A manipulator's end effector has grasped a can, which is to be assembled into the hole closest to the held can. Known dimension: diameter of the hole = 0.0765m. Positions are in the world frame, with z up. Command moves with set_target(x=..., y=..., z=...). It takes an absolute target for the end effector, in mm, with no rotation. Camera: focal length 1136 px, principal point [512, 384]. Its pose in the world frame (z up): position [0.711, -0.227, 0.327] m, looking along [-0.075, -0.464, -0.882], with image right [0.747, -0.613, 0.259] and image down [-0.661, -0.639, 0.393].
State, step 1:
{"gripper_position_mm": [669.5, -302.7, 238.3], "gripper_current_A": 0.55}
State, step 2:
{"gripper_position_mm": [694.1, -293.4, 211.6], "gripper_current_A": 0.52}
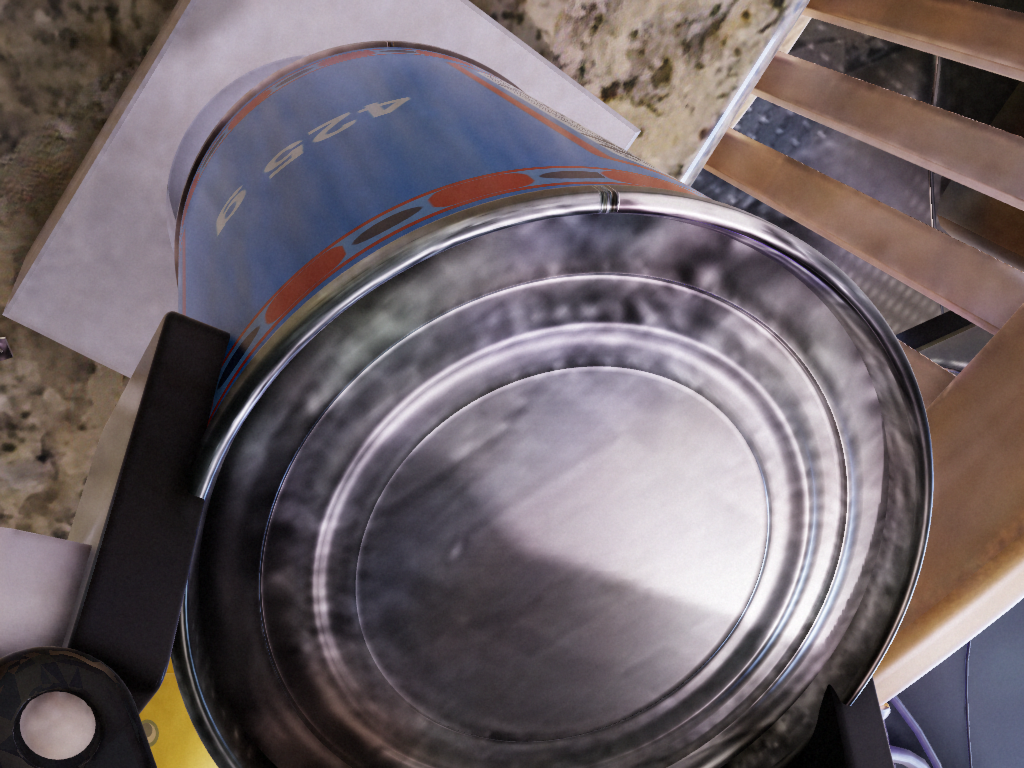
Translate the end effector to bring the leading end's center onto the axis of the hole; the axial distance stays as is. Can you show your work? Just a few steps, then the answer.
Now at [694.1, -293.4, 211.6]
Move by [-10.9, -8.6, 0.0]
x: 694.1 - 10.9 = 683.2
y: -293.4 - 8.6 = -302.0
z: 211.6 + 0.0 = 211.6
So: set_target(x=683.2, y=-302.0, z=211.6)
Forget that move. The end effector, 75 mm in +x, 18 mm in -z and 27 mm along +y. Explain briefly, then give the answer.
Now at [694.1, -293.4, 211.6]
Move by [75.0, 27.0, -18.0]
x: 694.1 + 75.0 = 769.1
y: -293.4 + 27.0 = -266.4
z: 211.6 - 18.0 = 193.6
So: set_target(x=769.1, y=-266.4, z=193.6)
